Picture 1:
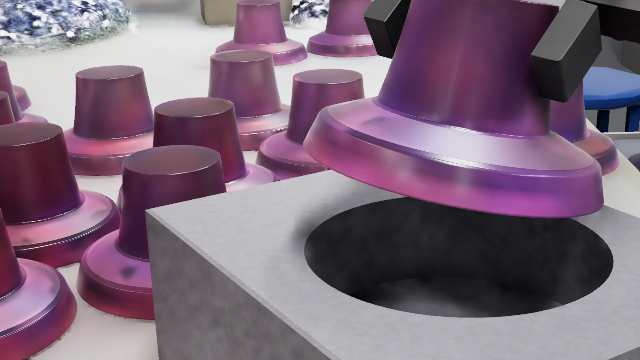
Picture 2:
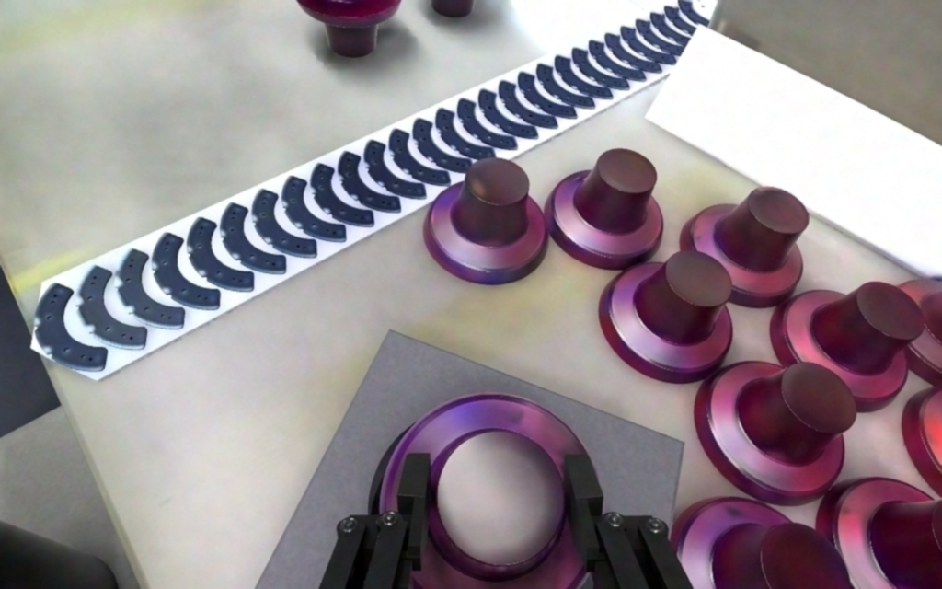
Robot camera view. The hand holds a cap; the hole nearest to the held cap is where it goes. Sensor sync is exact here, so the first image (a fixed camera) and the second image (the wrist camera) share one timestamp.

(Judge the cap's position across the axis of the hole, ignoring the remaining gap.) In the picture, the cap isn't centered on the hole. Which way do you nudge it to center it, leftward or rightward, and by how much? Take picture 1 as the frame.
Rightward, 1.7 mm

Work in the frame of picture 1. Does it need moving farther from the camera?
No.

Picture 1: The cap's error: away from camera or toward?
Away from the camera.

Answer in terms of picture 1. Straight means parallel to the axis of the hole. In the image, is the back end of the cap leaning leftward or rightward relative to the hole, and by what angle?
Rightward, 10°

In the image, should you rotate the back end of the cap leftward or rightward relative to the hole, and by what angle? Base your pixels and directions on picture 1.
Leftward, 10°

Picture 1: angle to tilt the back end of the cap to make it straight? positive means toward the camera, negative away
+6°

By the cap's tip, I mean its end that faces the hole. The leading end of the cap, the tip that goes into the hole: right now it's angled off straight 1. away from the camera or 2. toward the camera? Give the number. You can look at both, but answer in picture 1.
2
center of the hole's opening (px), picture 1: (455, 246)
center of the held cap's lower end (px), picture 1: (450, 169)
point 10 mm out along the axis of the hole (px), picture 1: (456, 211)
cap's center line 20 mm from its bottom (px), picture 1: (466, 95)
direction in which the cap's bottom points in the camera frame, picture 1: [-0.16, 0.96, 0.24]
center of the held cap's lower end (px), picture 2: (492, 503)
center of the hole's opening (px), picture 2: (473, 505)
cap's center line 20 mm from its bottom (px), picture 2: (495, 500)
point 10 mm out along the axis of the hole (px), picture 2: (477, 498)
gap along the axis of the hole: 1.98 cm
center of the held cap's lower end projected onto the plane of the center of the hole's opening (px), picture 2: (484, 515)
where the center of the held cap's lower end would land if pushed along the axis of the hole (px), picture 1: (448, 238)

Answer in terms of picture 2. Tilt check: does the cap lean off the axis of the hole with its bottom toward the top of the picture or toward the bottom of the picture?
up
